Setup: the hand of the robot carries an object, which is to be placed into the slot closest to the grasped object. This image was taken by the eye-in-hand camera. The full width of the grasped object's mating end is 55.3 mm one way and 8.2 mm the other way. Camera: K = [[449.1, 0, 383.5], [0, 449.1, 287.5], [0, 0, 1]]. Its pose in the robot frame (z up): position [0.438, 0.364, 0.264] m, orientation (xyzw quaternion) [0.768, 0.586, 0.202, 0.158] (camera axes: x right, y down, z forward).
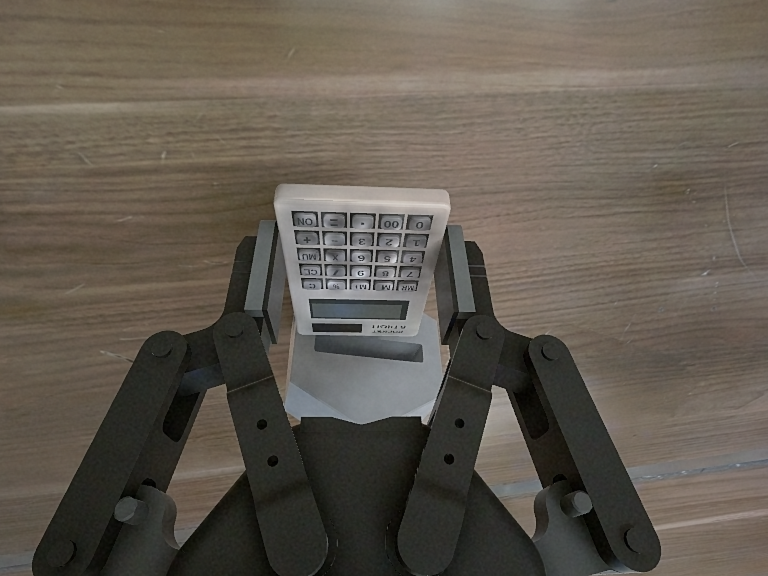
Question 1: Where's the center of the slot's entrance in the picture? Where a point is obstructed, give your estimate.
(370, 347)
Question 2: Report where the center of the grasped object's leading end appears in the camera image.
(358, 328)
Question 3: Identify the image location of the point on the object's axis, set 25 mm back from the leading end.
(359, 300)
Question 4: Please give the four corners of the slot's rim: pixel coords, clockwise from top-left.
(315, 332), (422, 344), (423, 363), (313, 351)
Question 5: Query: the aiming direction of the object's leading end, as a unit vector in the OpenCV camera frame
[-0.07, 0.56, 0.83]
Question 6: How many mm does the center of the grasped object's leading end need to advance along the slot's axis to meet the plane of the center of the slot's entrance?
27.0 mm
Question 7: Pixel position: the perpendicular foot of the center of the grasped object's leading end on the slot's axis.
(383, 320)
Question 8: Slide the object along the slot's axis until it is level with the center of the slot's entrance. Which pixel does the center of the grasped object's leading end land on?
(347, 355)
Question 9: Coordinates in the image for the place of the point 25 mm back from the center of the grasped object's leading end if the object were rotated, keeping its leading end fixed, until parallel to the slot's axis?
(370, 298)
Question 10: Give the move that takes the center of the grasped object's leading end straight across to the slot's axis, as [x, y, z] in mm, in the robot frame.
[3.1, 12.1, -5.7]
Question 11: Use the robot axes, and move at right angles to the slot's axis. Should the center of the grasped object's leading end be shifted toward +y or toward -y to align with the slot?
+y
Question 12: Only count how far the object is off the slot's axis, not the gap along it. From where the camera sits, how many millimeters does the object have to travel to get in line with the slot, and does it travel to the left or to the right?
9.3 mm, to the right
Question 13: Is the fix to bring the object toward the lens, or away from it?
Away from the lens, 10.1 mm.
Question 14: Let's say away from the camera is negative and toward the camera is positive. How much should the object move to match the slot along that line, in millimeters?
-10.1 mm
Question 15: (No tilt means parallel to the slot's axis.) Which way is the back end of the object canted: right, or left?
It's canted left.
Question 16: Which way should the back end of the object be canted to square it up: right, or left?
It should be canted right.
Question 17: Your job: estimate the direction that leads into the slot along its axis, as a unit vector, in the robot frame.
[0.81, -0.40, -0.42]
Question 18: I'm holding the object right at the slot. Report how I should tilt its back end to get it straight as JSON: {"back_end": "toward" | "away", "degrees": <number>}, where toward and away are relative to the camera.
{"back_end": "away", "degrees": 7}
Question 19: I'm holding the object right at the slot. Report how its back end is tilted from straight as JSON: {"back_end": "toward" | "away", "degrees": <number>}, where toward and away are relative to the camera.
{"back_end": "toward", "degrees": 7}
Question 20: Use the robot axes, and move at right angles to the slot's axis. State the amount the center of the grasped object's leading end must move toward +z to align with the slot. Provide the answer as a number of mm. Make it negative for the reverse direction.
-5.7
